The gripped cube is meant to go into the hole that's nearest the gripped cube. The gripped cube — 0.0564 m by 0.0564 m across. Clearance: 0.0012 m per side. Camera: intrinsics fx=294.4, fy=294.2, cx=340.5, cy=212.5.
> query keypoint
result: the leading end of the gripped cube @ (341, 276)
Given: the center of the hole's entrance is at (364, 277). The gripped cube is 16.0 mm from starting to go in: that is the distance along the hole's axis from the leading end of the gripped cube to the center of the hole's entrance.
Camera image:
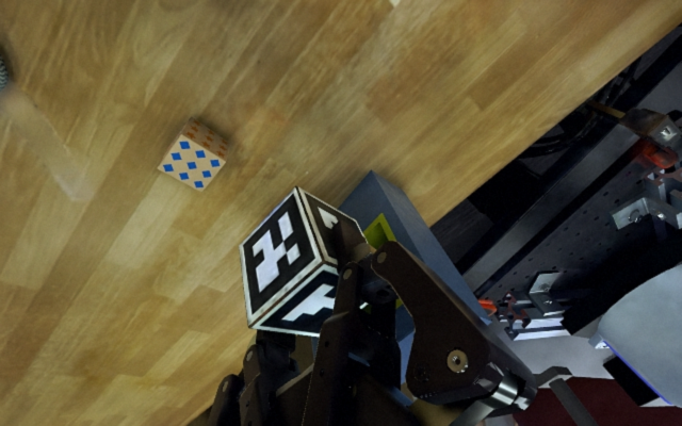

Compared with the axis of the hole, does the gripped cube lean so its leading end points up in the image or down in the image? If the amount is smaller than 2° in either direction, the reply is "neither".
neither

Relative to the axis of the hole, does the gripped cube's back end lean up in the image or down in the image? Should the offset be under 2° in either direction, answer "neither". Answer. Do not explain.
neither

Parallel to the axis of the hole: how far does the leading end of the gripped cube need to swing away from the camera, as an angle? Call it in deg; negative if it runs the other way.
-11.9

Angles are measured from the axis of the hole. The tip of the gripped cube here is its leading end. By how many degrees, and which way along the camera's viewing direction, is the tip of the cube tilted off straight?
11.9° away from the camera

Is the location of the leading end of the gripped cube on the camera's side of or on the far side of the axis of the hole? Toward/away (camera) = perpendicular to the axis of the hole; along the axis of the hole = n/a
Far side
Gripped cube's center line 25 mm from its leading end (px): (314, 266)
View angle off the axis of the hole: 50.5°
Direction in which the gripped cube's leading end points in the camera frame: [0.64, 0.37, 0.67]
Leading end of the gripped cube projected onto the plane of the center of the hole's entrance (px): (359, 282)
